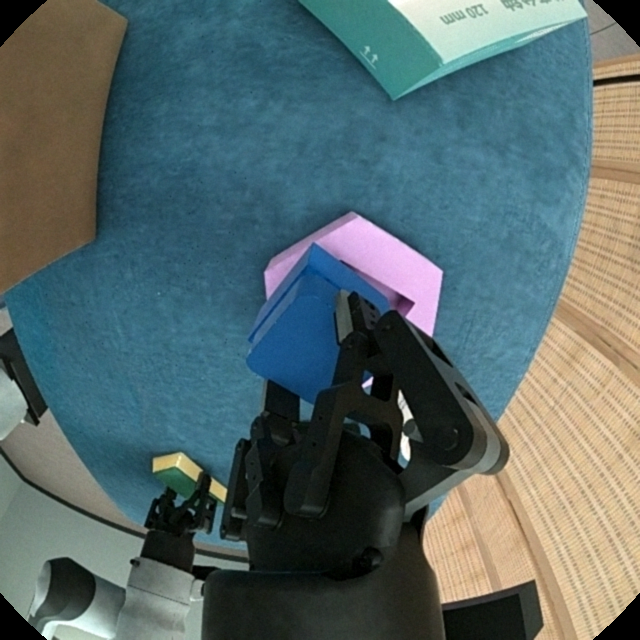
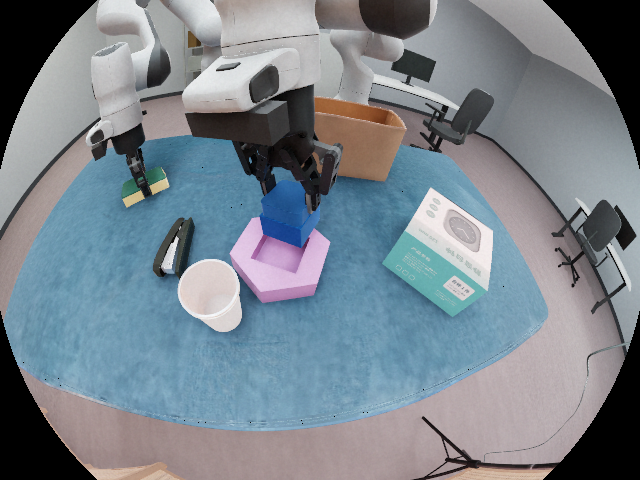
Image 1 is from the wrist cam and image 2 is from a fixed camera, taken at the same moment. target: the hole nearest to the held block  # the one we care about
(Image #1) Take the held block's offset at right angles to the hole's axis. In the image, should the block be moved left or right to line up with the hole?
Right
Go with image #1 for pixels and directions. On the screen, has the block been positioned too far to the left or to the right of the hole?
It has been positioned too far to the left.
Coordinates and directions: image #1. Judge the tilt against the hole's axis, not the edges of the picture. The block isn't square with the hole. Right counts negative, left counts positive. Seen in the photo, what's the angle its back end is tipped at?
5°
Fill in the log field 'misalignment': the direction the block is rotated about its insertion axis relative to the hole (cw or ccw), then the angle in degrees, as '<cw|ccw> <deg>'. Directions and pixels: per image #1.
cw 8
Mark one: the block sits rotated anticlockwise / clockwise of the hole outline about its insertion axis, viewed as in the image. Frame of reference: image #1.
clockwise
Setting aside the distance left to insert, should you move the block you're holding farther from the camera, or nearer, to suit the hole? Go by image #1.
Farther
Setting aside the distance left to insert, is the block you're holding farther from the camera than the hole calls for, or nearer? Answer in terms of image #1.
Nearer
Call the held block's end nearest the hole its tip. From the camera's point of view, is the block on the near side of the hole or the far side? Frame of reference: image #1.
The near side.
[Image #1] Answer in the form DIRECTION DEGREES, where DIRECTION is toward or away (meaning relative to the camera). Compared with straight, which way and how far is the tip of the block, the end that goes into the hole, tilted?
toward 5
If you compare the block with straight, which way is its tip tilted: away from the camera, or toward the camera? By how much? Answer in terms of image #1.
Toward the camera, 5 degrees
